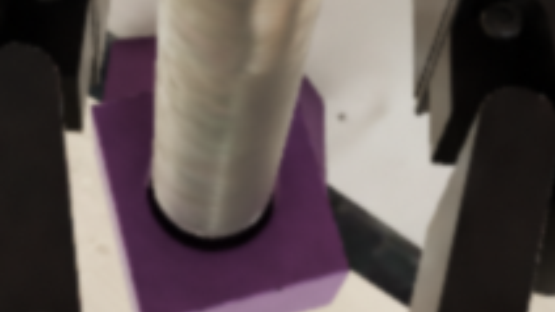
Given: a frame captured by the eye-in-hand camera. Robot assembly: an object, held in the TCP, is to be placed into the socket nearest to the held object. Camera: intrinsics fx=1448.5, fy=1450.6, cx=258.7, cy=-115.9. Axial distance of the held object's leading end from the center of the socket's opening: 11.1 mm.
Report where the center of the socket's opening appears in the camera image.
[212, 183]
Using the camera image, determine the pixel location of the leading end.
[213, 178]
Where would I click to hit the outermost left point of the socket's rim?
[146, 172]
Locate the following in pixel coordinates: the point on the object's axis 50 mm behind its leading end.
[224, 98]
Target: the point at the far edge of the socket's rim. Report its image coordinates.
[223, 119]
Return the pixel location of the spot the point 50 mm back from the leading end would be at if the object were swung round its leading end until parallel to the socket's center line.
[224, 109]
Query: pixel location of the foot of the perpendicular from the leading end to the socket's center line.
[215, 170]
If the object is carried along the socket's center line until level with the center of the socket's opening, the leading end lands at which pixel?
[211, 191]
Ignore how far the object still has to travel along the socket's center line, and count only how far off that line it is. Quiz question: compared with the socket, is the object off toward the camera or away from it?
Toward it
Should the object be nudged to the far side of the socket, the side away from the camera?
Yes
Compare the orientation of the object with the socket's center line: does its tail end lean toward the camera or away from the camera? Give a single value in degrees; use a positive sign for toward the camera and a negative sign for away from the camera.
-2
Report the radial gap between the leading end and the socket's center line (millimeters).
1.9 mm
